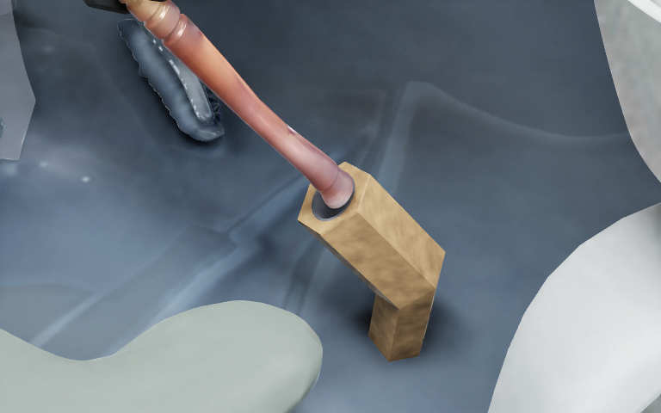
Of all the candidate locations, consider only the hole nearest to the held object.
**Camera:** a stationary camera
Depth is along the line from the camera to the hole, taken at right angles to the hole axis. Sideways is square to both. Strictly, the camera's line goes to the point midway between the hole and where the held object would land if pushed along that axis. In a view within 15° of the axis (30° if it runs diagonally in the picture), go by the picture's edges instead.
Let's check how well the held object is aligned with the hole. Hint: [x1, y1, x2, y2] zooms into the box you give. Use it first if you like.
[280, 100, 450, 270]
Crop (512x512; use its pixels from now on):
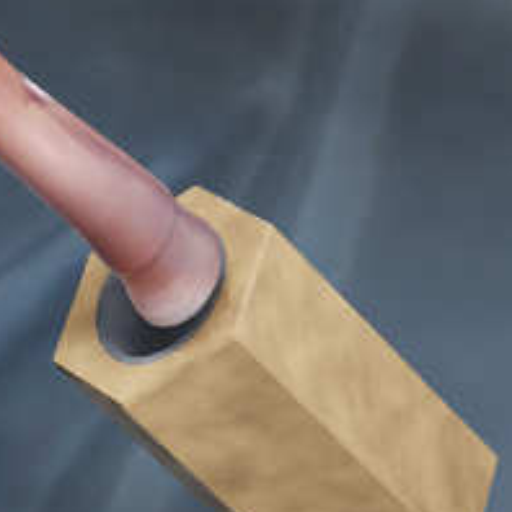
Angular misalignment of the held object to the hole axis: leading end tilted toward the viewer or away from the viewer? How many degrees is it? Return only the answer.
0°
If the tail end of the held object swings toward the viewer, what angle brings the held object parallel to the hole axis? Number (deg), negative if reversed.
0
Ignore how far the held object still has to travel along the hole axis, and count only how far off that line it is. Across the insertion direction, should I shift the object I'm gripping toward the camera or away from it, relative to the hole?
I should shift it away from the camera.
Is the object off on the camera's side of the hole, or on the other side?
the camera's side
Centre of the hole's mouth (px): (158, 292)
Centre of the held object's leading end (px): (186, 282)
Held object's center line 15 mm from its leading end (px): (87, 186)
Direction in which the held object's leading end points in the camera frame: [0.58, 0.55, 0.60]
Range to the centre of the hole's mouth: 34.1 cm
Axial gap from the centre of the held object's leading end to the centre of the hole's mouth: 2.6 mm
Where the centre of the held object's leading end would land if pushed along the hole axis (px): (202, 298)
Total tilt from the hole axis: 0°
